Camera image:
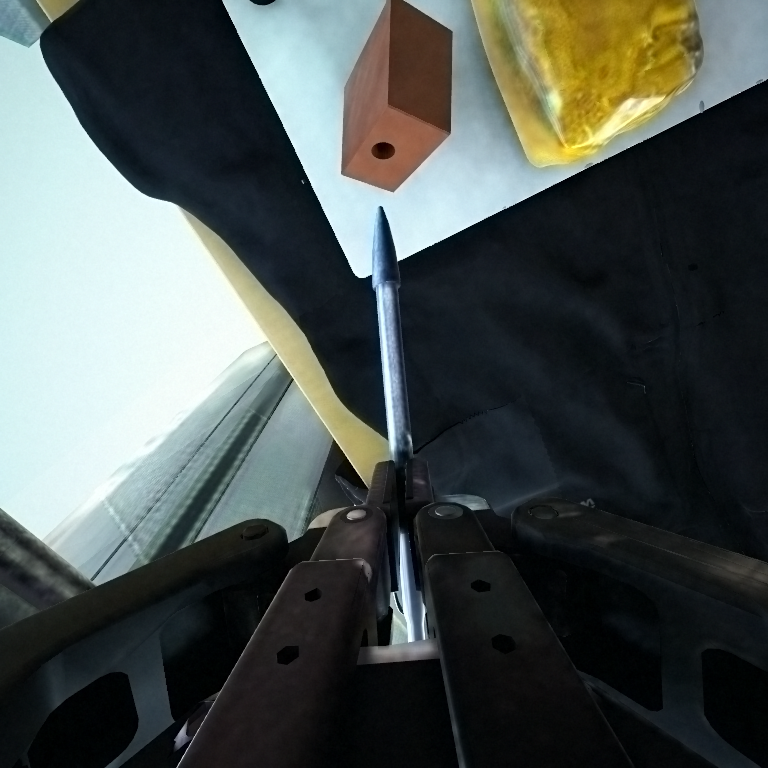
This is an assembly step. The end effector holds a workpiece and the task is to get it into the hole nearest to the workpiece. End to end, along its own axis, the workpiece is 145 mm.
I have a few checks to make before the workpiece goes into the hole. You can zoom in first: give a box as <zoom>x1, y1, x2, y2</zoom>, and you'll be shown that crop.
<zoom>300, 60, 560, 320</zoom>
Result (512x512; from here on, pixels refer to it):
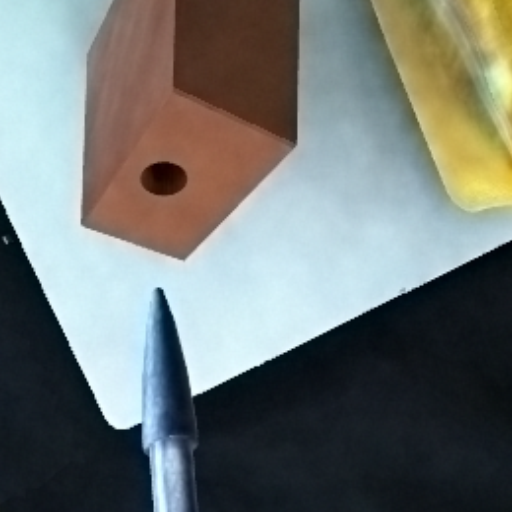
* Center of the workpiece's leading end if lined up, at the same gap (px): [160, 307]
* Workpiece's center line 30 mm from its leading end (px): [171, 449]
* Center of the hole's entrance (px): [163, 179]
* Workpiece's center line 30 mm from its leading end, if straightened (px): [152, 454]

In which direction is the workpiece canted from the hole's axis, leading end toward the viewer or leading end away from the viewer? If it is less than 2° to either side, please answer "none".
Away

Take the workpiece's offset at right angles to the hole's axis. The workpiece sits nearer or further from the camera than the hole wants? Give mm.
Nearer, 6 mm.

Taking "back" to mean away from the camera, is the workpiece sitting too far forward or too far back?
too far forward
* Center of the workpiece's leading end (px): [157, 290]
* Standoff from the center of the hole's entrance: 2.5 cm
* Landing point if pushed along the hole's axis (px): [161, 158]
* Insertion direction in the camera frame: [0.03, -1.00, 0.06]

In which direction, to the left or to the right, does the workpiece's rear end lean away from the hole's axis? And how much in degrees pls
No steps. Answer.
Right, 6°

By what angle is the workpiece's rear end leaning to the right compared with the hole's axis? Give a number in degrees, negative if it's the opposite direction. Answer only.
6
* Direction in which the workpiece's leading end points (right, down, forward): [-0.08, -0.99, 0.14]
